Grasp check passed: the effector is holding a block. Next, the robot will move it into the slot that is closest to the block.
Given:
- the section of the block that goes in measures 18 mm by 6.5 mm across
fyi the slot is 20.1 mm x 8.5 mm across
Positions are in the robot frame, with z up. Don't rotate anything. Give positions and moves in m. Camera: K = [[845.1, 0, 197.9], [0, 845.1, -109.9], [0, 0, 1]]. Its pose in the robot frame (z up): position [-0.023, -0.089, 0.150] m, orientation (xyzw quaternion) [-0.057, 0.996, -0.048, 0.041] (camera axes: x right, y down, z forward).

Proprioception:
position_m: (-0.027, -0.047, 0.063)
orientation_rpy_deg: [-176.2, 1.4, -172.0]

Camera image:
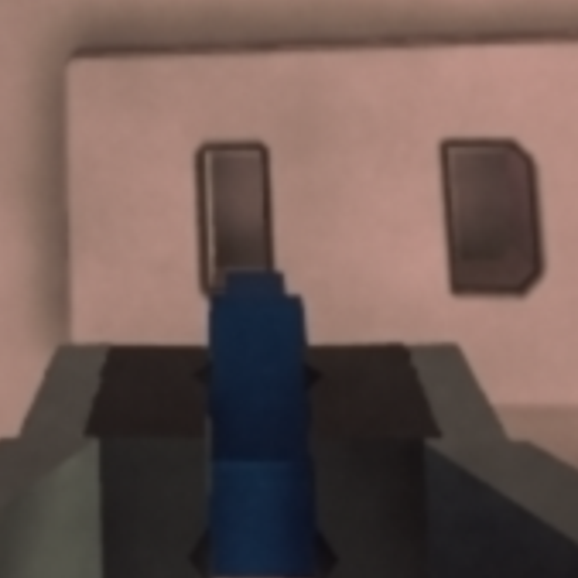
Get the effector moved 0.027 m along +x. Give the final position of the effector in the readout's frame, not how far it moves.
(0.000, -0.047, 0.063)
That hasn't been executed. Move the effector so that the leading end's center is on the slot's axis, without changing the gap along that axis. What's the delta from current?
(0.004, -0.005, 0.000)
